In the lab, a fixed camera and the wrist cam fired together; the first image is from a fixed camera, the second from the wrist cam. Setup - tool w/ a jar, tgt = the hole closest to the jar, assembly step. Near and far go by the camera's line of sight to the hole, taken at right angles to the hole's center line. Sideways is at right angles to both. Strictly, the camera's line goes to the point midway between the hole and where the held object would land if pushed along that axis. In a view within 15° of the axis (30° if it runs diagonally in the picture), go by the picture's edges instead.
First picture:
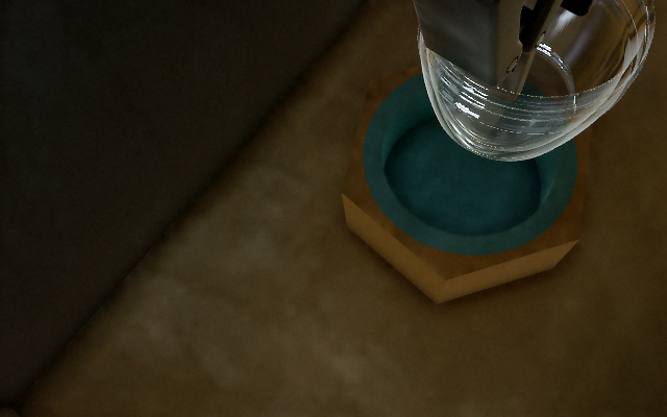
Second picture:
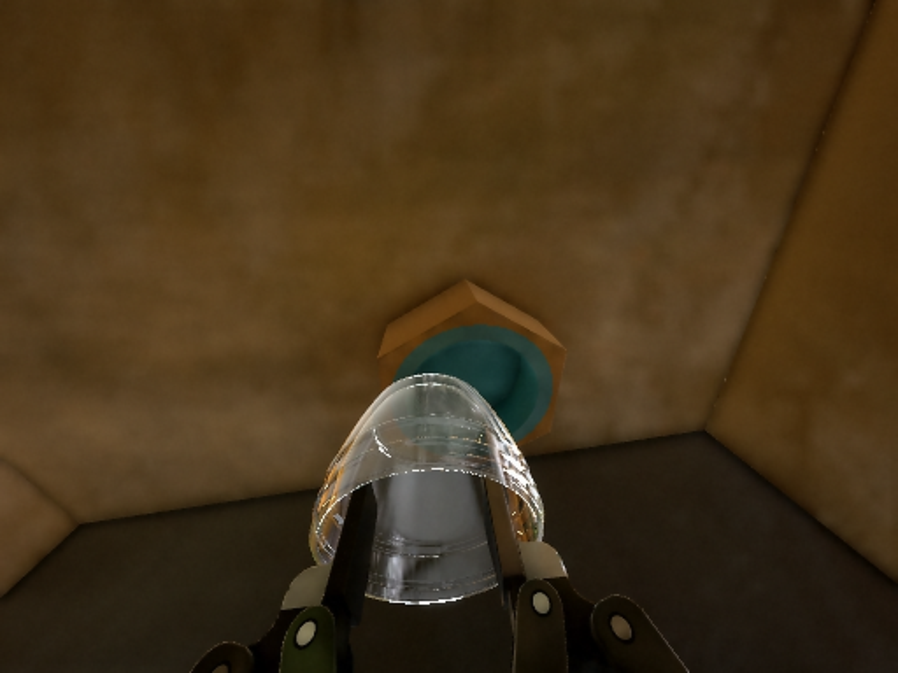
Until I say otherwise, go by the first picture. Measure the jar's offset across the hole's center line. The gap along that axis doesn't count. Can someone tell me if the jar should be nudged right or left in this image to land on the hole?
It should be nudged left.
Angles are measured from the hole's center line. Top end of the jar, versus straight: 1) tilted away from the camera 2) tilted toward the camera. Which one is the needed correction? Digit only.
2
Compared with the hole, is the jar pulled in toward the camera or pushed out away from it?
Pushed out
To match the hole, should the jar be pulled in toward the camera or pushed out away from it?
Pulled in
